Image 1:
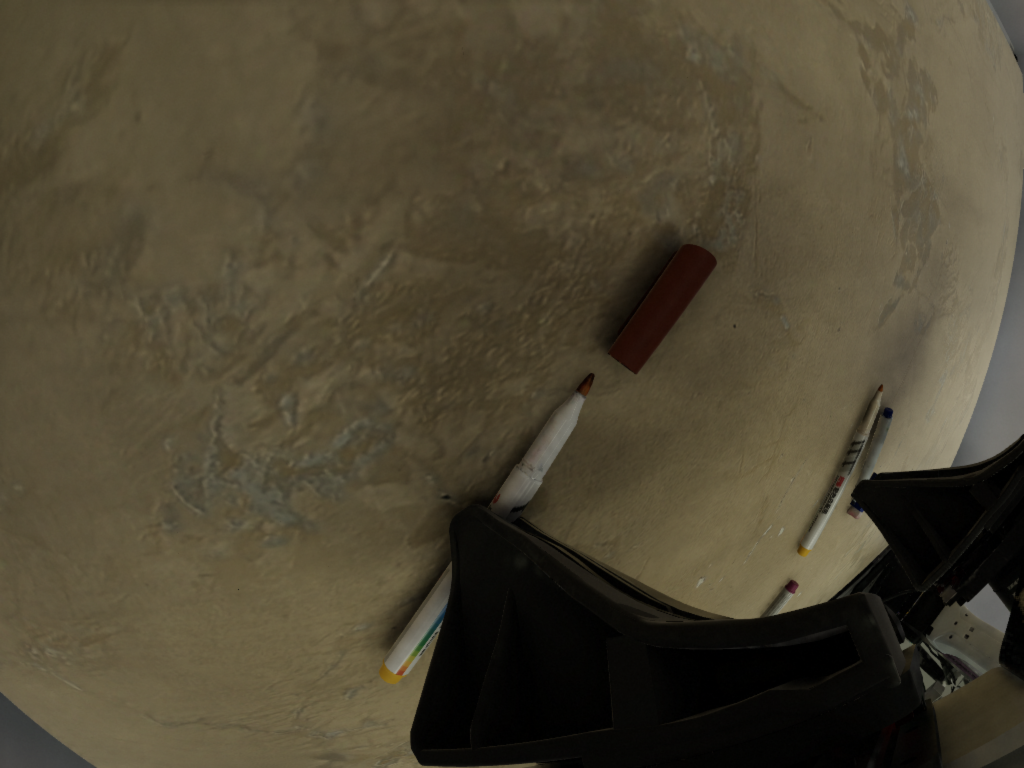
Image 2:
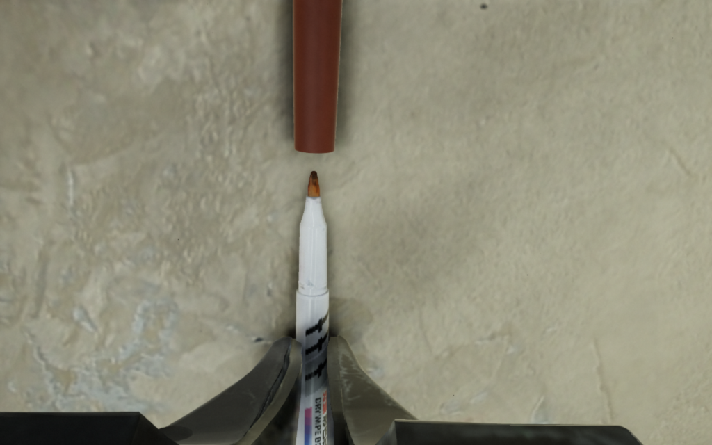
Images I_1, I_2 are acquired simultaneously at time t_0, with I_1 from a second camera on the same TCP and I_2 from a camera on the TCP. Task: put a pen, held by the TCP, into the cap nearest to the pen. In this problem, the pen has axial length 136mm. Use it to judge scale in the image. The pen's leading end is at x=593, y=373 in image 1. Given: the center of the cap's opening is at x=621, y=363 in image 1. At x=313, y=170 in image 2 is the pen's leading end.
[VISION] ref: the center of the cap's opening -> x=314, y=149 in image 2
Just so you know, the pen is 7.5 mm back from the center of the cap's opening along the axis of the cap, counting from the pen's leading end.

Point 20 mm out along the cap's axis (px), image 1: x=580, y=418
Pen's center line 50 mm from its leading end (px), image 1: x=506, y=507
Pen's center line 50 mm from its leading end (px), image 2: x=312, y=331
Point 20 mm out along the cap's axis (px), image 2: x=313, y=220
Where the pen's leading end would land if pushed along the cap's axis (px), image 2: x=314, y=145
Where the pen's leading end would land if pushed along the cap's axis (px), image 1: x=607, y=353

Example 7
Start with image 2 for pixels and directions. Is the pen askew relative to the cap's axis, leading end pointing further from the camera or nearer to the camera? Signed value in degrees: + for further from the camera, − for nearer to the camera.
6.3

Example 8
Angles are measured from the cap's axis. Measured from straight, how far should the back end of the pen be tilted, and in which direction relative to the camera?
6.3°, away from the camera

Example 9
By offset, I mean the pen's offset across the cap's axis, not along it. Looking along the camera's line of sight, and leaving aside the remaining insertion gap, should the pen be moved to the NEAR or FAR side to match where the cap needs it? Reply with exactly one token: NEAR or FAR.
NEAR

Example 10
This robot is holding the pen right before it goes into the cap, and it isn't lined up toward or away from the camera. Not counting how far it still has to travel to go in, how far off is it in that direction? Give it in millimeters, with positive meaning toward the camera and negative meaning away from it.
-7 mm

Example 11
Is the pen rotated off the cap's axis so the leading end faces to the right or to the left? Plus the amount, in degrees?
Left, 0.7°

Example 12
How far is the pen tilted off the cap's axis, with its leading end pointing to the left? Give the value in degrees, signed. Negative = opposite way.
0.7
